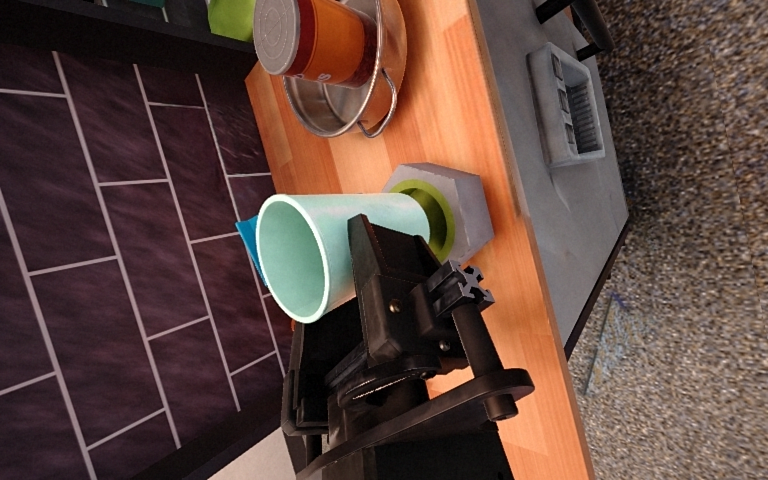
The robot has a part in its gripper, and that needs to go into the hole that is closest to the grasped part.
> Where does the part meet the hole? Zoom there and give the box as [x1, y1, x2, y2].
[250, 130, 510, 390]
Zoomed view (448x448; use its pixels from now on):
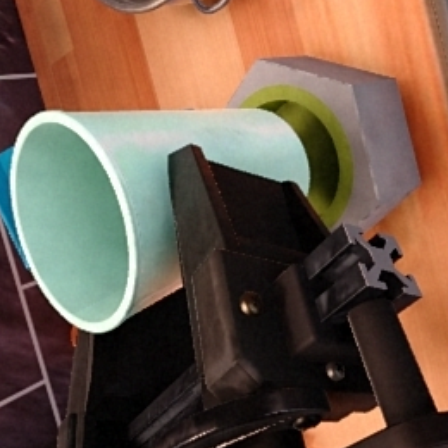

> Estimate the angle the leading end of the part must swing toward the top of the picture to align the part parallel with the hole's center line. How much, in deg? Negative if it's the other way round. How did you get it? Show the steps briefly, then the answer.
Leading end at [260, 169]
50 mm back along its center line: [126, 207]
If it were straight, that would be at [125, 210]
The difference has a component of 2.3 px toward the top of the picture
At about 4.28 px/mm, that's 2.3 / 4.28 = 0.5 mm
Its back end leans asin(0.5 / 50) = 1° that way, so its leading end points toward the bottom of the picture
=> 1

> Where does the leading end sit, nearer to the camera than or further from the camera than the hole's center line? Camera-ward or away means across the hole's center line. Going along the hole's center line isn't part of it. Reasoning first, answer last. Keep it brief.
Leading end at [260, 169], hole at [283, 164]
Gap along the axis ≈ 14.2 mm
Pushed straight in, it lands at [288, 161]
Its miss has a component of 5.9 px nearer to the camera
Scale that way ≈ 2.43 px/mm
Offset = 5.9 / 2.43 = 2.4 mm
=> Nearer
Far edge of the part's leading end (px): [219, 182]
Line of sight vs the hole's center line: 39°
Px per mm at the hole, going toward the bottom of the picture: 3.1
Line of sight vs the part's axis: 40°
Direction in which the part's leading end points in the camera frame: [0.67, -0.20, 0.72]
